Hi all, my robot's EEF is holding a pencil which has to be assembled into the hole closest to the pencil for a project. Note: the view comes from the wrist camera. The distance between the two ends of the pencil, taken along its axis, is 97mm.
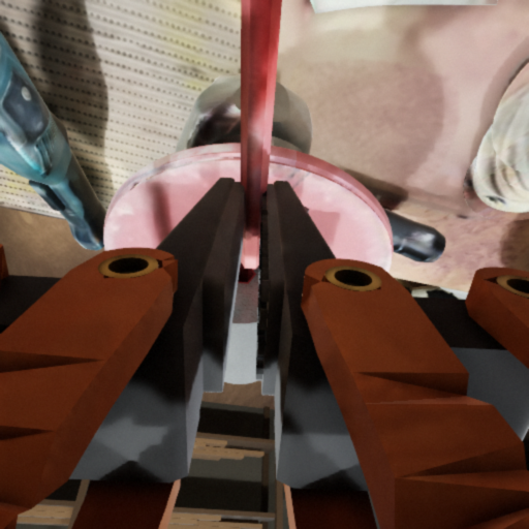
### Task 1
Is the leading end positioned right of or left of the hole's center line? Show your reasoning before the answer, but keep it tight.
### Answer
Leading end at (250, 261), hole at (241, 273)
Gap along the axis ≈ 2.3 mm
Pushed straight in, it lands at (250, 265)
Its miss has a component of 8.4 px right
Scale that way ≈ 2.85 px/mm
Offset = 8.4 / 2.85 = 2.9 mm
So: Right
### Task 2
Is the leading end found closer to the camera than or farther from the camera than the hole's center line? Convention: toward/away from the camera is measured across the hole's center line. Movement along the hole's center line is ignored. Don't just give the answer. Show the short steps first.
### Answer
Leading end at (250, 261), hole at (241, 273)
Gap along the axis ≈ 2.3 mm
Pushed straight in, it lands at (250, 265)
Its miss has a component of 8.4 px farther from the camera
Scale that way ≈ 2.26 px/mm
Offset = 8.4 / 2.26 = 3.7 mm
So: Farther
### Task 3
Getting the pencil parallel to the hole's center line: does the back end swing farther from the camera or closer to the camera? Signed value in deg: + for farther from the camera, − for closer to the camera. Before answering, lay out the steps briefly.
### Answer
Leading end at (250, 261)
50 mm back along its center line: (256, 134)
If it were straight, that would be at (257, 133)
The difference has a component of 0.9 px closer to the camera
At about 2.33 px/mm, that's 0.9 / 2.33 = 0.4 mm
Its back end leans asin(0.4 / 50) = 0° that way
So: 0
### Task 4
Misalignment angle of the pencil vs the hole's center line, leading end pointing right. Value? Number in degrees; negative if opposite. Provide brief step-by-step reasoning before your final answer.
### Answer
Leading end at (250, 261)
50 mm back along its center line: (256, 134)
If it were straight, that would be at (257, 133)
The difference has a component of 1.2 px left
At about 4.09 px/mm, that's 1.2 / 4.09 = 0.3 mm
Its back end leans asin(0.3 / 50) = 0° that way
So: 0
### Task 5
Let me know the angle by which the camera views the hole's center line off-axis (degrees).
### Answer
37
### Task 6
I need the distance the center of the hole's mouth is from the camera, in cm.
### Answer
13.0 cm
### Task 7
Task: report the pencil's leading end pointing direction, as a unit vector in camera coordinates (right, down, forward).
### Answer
[-0.05, 0.61, 0.79]
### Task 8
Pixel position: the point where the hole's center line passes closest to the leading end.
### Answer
(241, 269)
